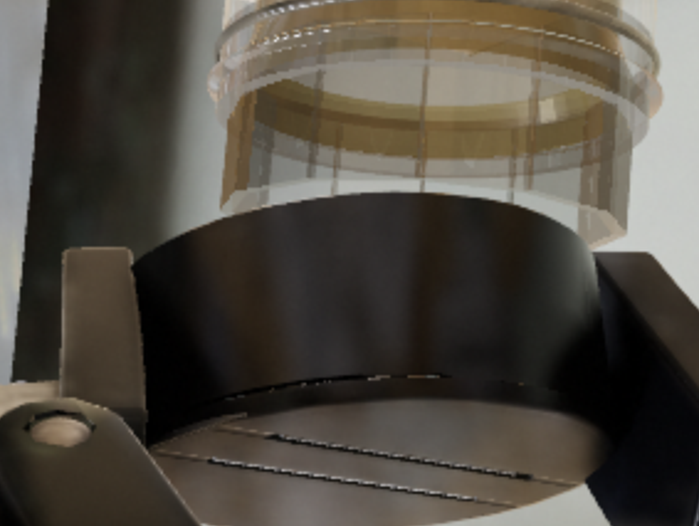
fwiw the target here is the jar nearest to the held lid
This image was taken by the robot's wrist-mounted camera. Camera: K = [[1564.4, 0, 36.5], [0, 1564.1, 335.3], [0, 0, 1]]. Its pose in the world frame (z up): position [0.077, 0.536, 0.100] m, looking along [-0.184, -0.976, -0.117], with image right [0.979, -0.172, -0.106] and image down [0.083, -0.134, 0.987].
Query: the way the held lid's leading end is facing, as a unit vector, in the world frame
[-0.15, -0.22, -0.96]
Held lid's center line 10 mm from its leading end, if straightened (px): x=338, y=389
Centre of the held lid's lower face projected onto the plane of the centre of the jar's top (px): x=353, y=202

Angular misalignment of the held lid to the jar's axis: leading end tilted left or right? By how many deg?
Left, 9°

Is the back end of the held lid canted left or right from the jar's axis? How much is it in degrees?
Right, 9°

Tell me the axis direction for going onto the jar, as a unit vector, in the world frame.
[0.00, 0.00, -1.00]

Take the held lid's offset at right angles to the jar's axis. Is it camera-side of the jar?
Yes.

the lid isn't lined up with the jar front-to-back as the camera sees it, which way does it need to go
back, away from the camera

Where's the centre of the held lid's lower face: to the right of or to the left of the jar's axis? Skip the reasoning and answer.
Left
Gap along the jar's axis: 10.1 mm
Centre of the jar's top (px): x=416, y=223

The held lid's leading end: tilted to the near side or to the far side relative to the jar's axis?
Far side

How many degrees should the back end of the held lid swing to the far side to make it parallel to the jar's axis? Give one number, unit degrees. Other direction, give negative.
13
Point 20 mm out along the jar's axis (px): x=402, y=402
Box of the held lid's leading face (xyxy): [110, 190, 594, 374]
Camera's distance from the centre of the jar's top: 17.9 cm
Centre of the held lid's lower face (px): x=345, y=295
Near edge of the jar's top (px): x=425, y=177

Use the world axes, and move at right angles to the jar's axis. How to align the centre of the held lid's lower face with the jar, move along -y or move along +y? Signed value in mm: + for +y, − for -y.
-8.8
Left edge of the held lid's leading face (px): x=111, y=312
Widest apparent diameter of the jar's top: 404 px
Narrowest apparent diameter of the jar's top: 81 px

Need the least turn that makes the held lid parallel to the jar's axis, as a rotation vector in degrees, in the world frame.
[13, -9, 0]
